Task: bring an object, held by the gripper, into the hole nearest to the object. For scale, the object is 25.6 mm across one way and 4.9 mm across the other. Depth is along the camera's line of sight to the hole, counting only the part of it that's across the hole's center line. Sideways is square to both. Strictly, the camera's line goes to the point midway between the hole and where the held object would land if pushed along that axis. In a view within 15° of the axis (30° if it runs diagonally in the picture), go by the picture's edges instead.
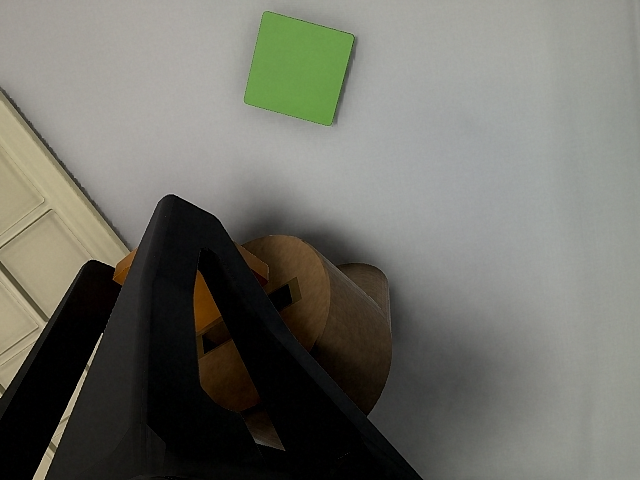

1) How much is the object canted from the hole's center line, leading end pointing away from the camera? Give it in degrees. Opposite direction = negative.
-12
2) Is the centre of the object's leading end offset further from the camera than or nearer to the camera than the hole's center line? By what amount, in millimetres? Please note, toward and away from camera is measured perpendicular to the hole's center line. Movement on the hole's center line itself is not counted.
further, 4.3 mm
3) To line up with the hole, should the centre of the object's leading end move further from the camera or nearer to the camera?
nearer
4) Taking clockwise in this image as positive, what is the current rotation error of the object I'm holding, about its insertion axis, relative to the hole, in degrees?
+4°
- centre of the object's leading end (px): [232, 301]
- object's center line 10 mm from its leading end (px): [201, 280]
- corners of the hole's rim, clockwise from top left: [202, 335], [288, 283], [292, 302], [204, 354]
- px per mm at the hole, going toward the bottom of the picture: 4.3
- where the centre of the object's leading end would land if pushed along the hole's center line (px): [240, 306]
